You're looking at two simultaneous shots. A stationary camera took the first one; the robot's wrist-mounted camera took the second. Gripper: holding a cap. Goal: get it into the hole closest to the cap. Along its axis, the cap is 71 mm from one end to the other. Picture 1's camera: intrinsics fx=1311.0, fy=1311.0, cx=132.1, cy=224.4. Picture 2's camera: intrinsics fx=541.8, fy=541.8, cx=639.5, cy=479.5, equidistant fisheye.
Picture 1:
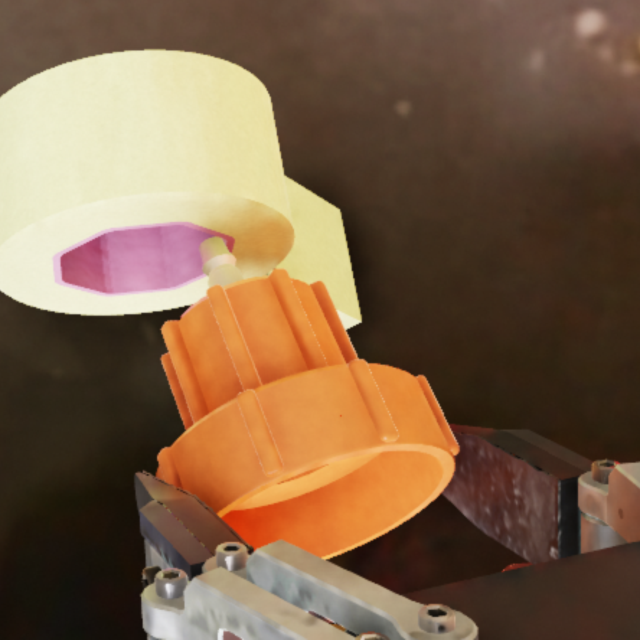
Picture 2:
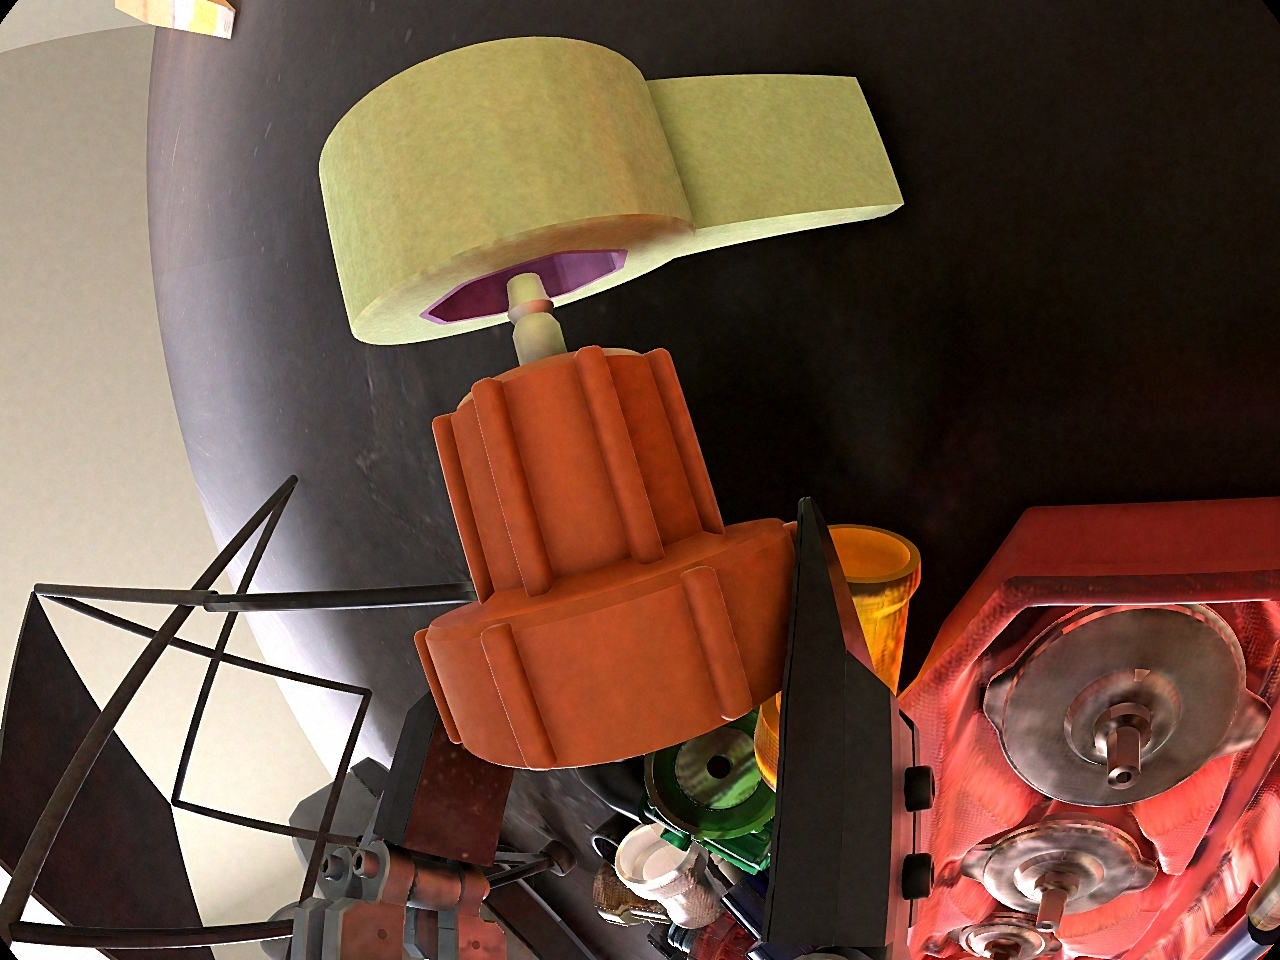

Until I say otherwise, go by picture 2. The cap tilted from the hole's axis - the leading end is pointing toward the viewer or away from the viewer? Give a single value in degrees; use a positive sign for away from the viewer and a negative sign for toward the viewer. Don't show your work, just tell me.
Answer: 14
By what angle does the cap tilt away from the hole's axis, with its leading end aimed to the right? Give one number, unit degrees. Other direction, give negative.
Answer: 1
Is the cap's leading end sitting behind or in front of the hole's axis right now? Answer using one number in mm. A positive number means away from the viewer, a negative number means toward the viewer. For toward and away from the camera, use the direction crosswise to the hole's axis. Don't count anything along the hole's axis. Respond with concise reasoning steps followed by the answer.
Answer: Picture 2: leading end at [523, 281], hole at [526, 288]
Picture 1: leading end at [210, 244], hole at [143, 261]
Let g be the gap along the axis, d the offset away from picture 2's camera, and s the offset to the right in picture 2
s ≈ -0.2 mm
In picture 2 it looks -1.3 mm out along the axis: 0.98 g + 0.21 d = -1.3
In picture 1 it looks 16.5 mm across the axis (right is positive): -0.8 d + 0.6 s = 16.5
Solving: g = 3.1 mm, d = -20.8 mm
Answer: -20.8
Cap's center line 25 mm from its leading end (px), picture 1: [246, 332]
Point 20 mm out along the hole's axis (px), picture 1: [152, 337]
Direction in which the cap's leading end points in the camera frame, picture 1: [-0.29, -0.79, 0.54]
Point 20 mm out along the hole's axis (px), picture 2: [551, 376]
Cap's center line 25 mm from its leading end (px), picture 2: [558, 412]
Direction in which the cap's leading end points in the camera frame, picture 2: [-0.29, -0.96, 0.06]
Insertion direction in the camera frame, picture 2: [-0.28, -0.94, -0.19]
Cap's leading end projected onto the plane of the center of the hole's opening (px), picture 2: [518, 265]
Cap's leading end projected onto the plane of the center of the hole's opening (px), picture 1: [209, 232]
